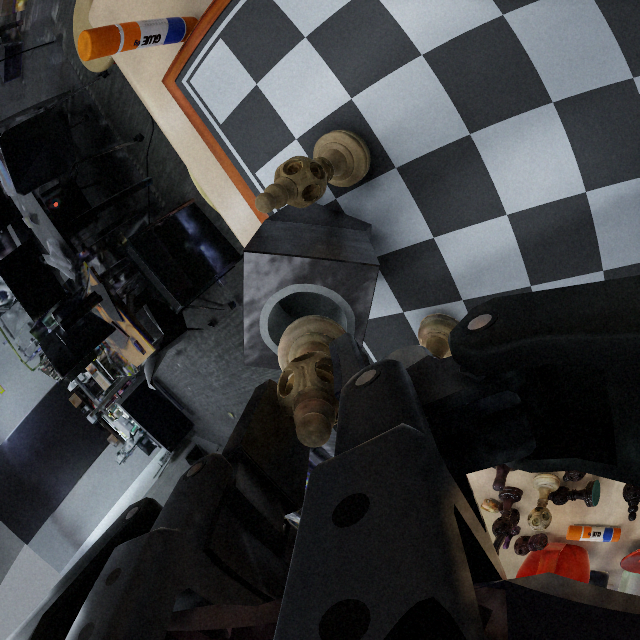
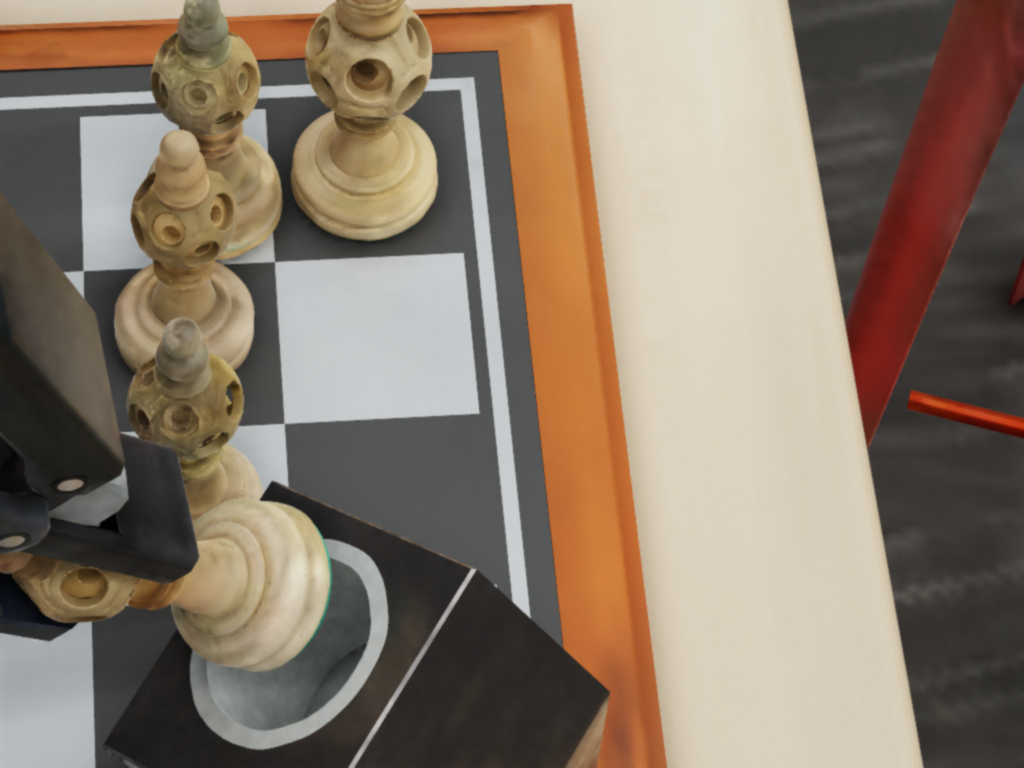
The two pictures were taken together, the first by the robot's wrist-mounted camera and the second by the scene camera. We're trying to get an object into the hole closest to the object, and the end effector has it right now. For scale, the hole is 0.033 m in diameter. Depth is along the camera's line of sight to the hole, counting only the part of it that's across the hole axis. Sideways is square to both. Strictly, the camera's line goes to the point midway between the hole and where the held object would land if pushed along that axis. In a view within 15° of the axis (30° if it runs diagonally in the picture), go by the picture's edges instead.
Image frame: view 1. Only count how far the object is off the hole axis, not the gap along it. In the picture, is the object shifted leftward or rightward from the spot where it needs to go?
It's shifted rightward.
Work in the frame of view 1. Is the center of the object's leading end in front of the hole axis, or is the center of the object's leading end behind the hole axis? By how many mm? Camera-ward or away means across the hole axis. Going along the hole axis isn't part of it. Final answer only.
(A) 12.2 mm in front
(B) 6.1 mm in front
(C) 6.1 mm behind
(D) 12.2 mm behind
C
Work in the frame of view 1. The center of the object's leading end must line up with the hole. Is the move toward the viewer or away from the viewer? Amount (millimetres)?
Toward, 6.1 mm
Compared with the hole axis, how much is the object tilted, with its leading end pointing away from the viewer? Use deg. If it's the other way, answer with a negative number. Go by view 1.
+20
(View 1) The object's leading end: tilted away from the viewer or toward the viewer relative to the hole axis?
Away
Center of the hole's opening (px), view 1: (307, 327)
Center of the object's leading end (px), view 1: (314, 349)
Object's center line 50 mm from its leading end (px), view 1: (313, 403)
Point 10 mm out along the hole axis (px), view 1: (305, 341)
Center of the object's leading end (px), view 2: (270, 587)
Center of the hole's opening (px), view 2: (288, 641)
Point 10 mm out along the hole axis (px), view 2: (256, 615)
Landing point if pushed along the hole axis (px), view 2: (291, 604)
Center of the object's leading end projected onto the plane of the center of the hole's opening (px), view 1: (315, 340)
